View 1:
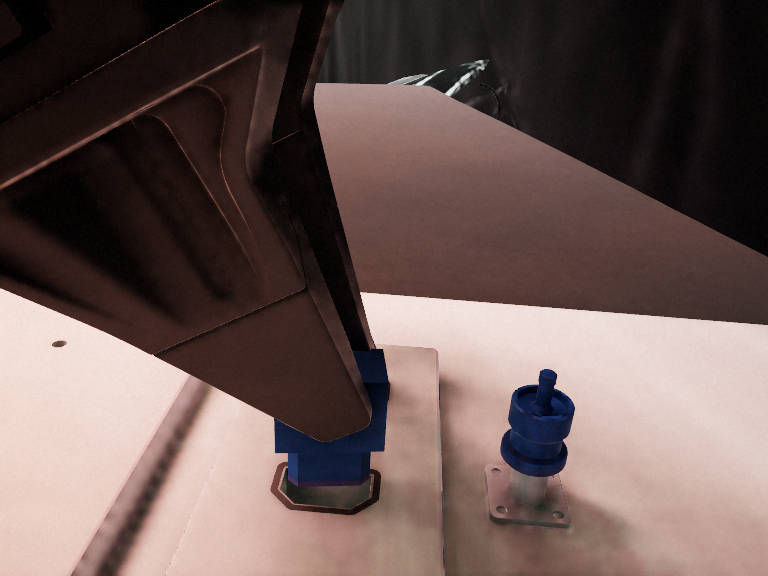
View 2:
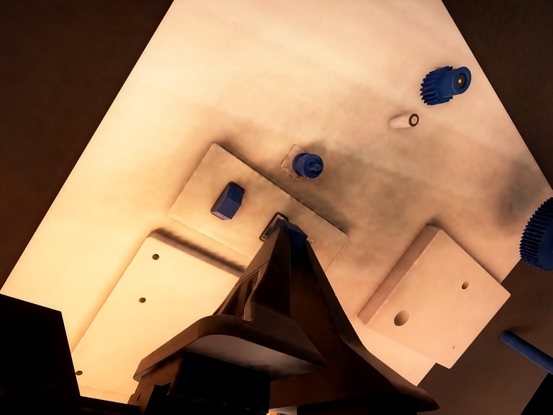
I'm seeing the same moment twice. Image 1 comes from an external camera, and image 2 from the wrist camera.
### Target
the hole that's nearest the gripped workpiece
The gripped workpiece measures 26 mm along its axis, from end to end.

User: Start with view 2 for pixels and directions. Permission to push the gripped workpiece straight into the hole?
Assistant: Yes. It's lined up and straight, so slide it straight in.
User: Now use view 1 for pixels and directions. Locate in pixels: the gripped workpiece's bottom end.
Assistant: (328, 472)
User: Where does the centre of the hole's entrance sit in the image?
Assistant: (325, 487)
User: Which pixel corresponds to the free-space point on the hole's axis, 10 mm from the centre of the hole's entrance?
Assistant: (326, 449)
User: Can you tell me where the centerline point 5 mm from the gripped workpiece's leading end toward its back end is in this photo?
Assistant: (329, 453)
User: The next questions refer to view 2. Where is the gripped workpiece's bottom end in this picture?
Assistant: (277, 231)
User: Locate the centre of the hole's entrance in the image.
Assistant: (275, 230)
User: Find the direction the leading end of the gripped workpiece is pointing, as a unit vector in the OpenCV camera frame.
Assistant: [-0.25, -0.27, 0.93]
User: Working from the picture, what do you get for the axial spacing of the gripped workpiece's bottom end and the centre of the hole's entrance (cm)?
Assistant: 0.37
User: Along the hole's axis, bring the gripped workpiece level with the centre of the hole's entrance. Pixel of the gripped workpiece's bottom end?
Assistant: (275, 229)
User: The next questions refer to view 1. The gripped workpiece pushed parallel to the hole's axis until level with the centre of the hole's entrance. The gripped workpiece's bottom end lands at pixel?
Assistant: (328, 486)
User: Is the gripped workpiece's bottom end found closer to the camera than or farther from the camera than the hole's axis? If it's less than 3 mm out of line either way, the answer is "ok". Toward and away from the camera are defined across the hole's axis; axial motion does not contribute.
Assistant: ok
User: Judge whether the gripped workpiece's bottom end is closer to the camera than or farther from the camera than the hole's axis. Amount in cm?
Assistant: 0.04 cm farther
